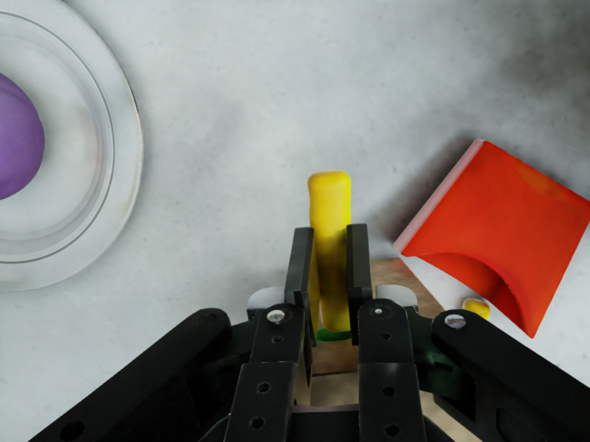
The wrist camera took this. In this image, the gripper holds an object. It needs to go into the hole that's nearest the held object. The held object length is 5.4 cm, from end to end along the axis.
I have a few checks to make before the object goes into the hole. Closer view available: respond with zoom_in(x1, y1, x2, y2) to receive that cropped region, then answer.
zoom_in(250, 150, 480, 380)
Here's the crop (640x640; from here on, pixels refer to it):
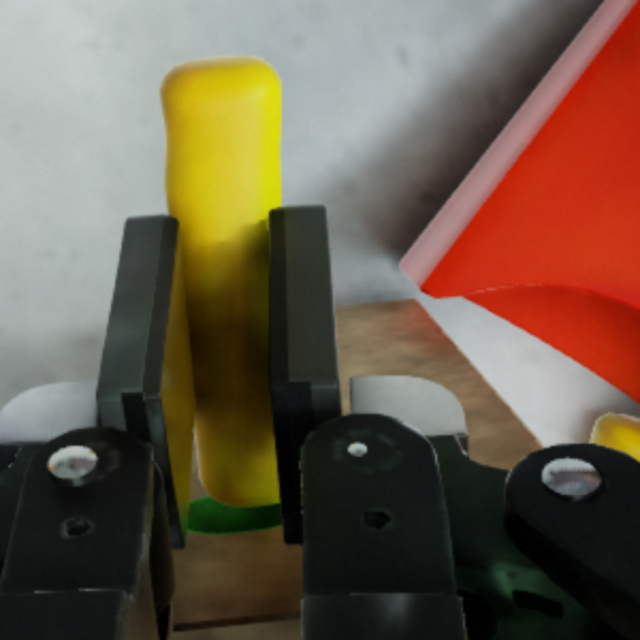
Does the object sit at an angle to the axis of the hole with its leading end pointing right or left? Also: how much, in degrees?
0°
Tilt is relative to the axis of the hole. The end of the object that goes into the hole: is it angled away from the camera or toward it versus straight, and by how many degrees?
Away from the camera, 3°
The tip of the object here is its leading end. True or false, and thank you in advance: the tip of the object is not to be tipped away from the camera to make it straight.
True
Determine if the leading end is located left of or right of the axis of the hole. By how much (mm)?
Right, 2.3 mm
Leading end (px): [256, 494]
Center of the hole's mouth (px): [239, 512]
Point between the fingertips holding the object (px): [234, 282]
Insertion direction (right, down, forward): [0.11, 0.98, 0.17]
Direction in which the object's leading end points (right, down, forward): [0.10, 0.97, 0.22]
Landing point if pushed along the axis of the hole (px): [258, 512]
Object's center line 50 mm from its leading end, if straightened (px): [218, 92]
